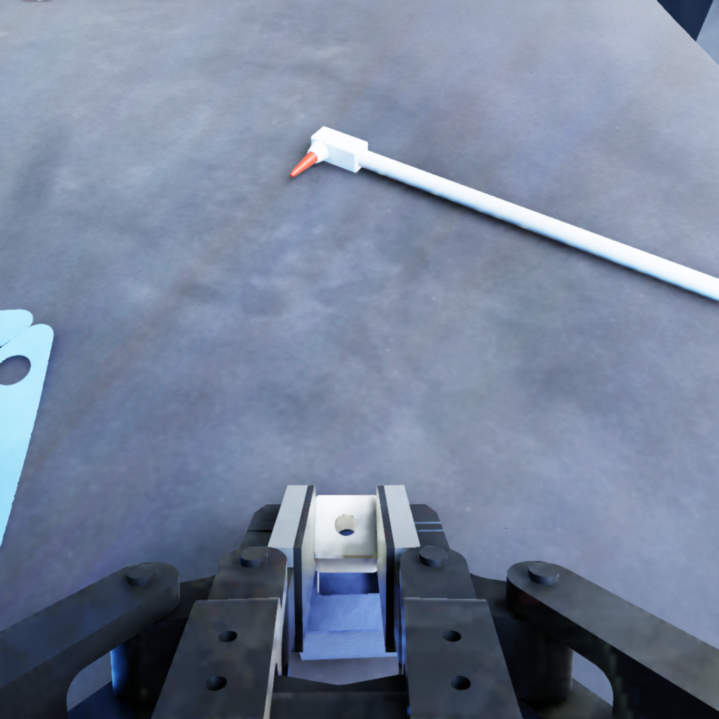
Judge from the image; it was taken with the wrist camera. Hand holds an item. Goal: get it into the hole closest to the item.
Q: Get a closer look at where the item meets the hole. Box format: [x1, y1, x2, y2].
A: [250, 490, 390, 630]
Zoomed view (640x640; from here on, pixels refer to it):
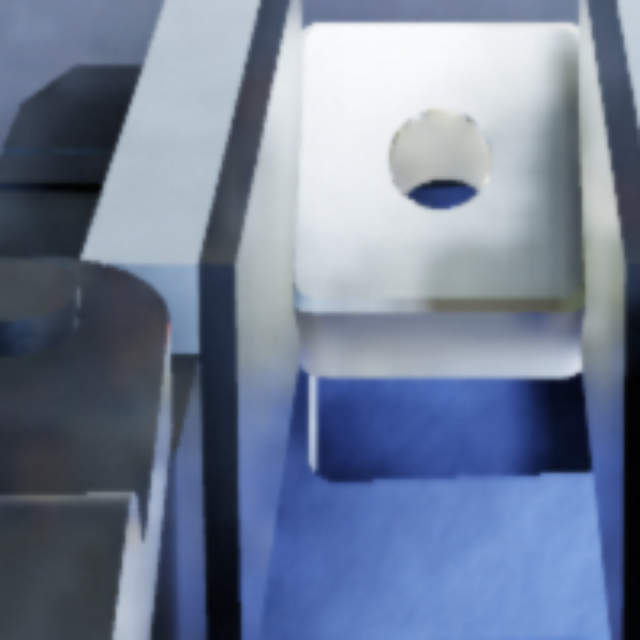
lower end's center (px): (444, 237)
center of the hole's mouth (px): (455, 327)
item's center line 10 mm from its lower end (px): (441, 172)
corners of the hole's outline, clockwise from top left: (310, 192), (593, 182), (610, 471), (309, 483)
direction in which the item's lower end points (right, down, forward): [0.00, 0.60, 0.80]
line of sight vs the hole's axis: 20 degrees
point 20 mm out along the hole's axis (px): (451, 196)
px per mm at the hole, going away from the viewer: 16.6
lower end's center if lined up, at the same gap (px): (454, 286)
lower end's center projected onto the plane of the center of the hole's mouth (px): (446, 280)
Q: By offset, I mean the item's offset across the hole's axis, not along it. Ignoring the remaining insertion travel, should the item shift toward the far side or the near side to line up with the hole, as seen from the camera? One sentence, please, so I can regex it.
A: It should shift toward the near side.
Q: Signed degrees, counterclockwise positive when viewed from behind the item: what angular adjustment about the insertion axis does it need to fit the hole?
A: +2
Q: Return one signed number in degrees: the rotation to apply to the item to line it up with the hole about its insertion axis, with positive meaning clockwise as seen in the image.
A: -2
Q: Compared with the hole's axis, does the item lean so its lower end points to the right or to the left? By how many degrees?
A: 0 degrees
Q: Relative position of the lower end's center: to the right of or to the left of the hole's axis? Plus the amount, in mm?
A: left, 0.5 mm
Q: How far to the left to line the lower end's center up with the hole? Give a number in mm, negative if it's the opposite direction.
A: -0.5
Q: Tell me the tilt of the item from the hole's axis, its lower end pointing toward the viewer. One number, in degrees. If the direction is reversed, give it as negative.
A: -1
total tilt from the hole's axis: 1 degree
